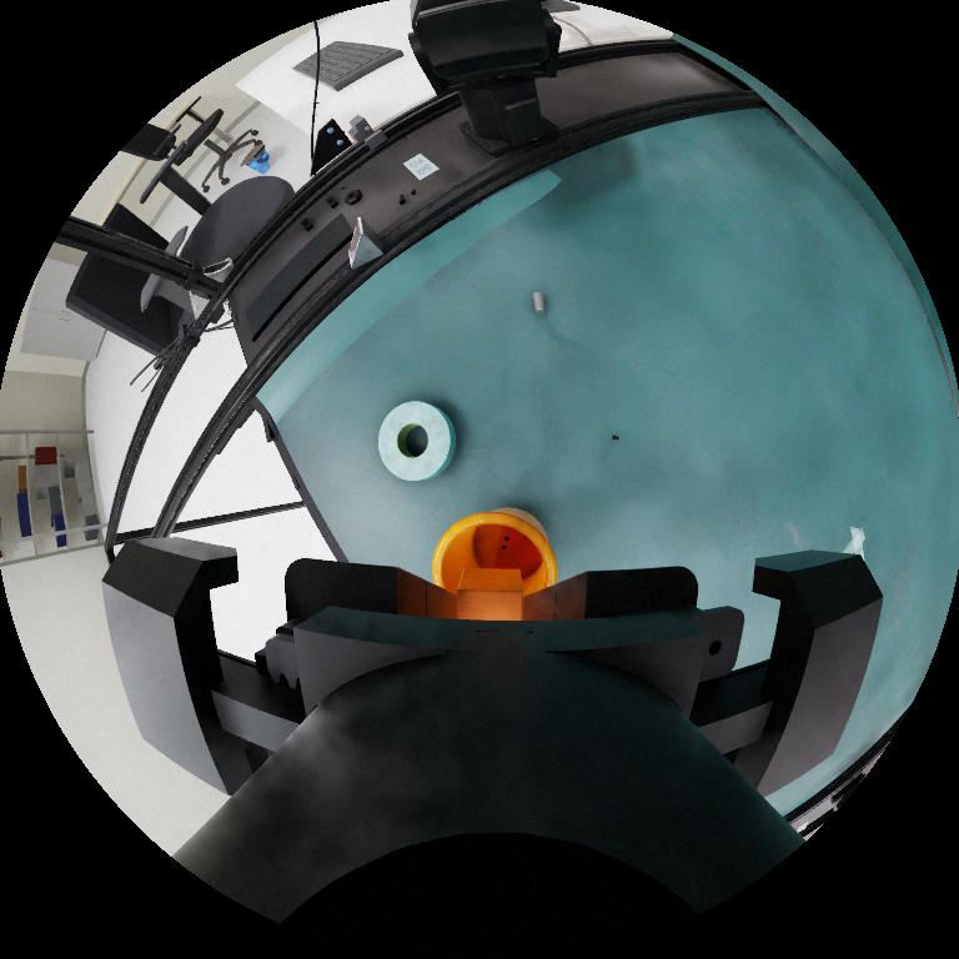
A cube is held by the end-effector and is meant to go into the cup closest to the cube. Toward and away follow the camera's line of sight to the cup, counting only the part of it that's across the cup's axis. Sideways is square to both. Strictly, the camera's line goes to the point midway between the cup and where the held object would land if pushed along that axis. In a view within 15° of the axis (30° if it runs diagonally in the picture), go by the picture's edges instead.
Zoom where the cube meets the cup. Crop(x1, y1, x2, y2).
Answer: crop(350, 440, 610, 700)
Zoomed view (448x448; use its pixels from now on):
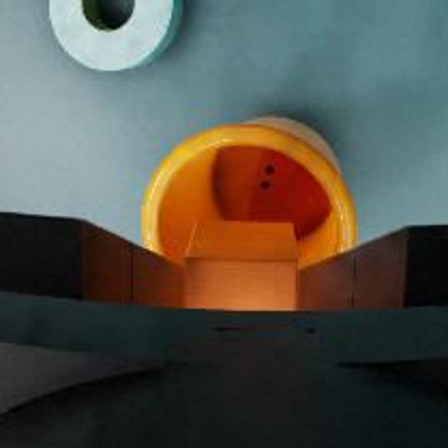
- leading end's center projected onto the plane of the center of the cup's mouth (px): x=244, y=260

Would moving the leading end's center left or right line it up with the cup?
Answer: left

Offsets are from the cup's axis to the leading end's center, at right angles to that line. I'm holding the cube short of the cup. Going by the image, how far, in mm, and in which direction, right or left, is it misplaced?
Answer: 3.4 mm, right

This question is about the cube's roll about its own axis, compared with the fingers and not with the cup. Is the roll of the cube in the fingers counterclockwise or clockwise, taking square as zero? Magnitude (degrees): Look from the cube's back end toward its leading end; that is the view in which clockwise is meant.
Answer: counterclockwise, 1°
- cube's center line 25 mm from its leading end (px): x=240, y=308
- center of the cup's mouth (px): x=244, y=234
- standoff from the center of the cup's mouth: 2.4 mm

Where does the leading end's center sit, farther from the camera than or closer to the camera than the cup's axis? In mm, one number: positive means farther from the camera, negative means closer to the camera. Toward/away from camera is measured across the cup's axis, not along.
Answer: 6.9

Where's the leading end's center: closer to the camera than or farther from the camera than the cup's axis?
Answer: farther
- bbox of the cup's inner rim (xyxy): [155, 142, 339, 317]
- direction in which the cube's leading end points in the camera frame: [0.06, -0.09, 0.99]
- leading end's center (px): x=243, y=264
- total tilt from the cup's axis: 10°
